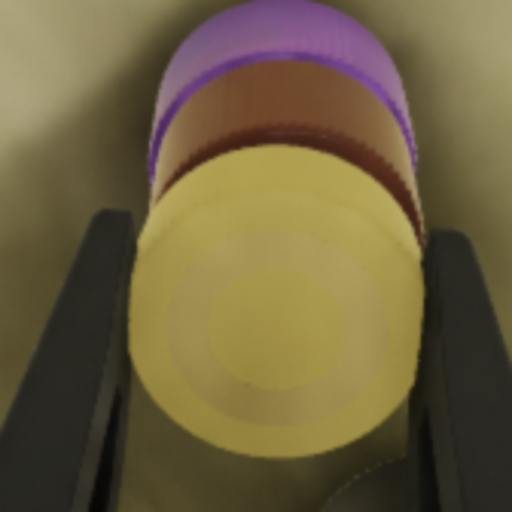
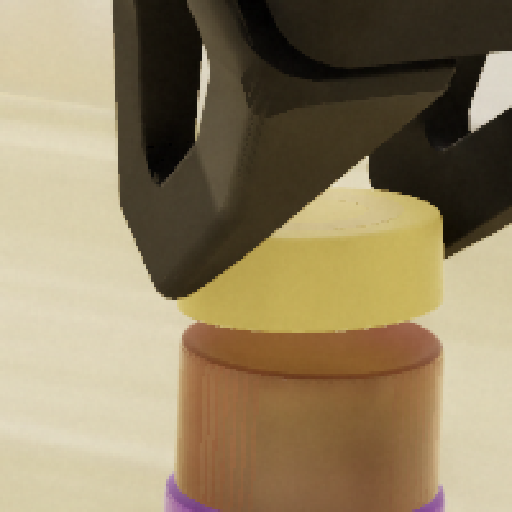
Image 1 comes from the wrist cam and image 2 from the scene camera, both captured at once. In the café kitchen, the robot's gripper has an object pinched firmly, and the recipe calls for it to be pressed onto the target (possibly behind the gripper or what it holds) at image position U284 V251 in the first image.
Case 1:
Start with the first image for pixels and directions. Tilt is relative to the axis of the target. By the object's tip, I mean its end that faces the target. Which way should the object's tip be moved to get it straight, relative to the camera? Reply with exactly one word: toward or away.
toward
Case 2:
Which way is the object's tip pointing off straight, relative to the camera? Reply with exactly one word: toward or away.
away
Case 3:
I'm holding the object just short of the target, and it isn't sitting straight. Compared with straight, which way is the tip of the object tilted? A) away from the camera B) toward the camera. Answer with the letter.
A
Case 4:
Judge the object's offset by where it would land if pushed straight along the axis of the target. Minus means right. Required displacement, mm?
-1 mm
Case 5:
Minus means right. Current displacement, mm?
1 mm
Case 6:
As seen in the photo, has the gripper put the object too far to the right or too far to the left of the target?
It has put it too far to the left.
